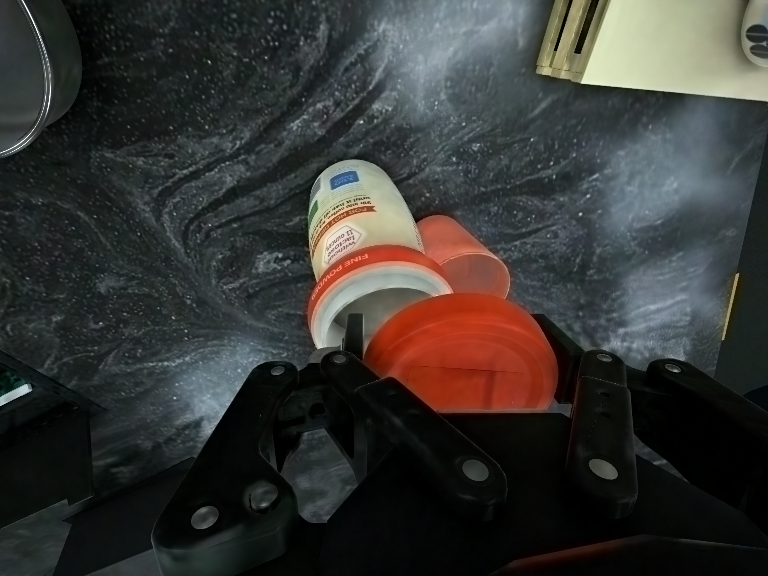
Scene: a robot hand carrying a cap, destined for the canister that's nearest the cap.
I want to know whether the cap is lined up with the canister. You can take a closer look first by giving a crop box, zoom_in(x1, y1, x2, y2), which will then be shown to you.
zoom_in(200, 110, 620, 530)
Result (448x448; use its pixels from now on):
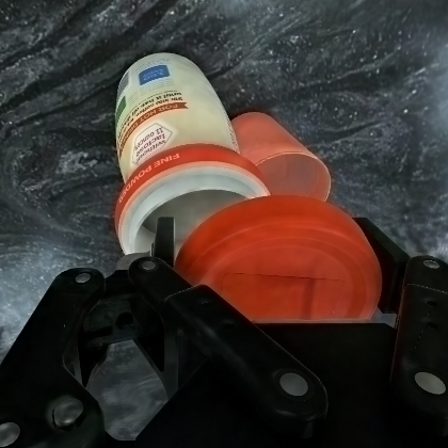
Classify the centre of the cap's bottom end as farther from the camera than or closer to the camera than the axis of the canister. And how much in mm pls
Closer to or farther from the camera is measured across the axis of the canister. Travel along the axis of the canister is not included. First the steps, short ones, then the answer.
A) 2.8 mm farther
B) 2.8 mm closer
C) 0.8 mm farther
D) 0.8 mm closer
Leading end at (270, 277), canister at (202, 244)
Gap along the axis ≈ 30.6 mm
Pushed straight on, it lands at (247, 224)
Its miss has a component of 4.5 px closer to the camera
Scale that way ≈ 1.6 px/mm
Offset = 4.5 / 1.6 = 2.8 mm
=> B
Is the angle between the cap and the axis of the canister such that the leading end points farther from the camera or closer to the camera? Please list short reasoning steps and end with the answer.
If it were straight, the cap would be seen about 53° from end-on
It's seen about 45° from end-on
Its rear end leans 53 - 45 = 8° closer to the camera, so its leading end points farther from the camera
=> Farther
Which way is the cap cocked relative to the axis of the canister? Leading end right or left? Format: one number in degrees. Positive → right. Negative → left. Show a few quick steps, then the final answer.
Leading end at (270, 277)
10 mm back along its center line: (275, 297)
If it were straight, that would be at (279, 298)
The difference has a component of 3.3 px left
At about 2.81 px/mm, that's 3.3 / 2.81 = 1.2 mm
Its rear end leans asin(1.2 / 10) = 7° that way, so its leading end points right
=> 7
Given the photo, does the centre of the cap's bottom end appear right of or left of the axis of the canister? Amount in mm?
Right, 21.8 mm
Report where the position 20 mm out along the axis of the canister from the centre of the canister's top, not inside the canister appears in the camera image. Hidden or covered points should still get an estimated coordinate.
(211, 278)
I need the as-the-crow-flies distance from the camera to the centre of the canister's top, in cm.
17.4 cm
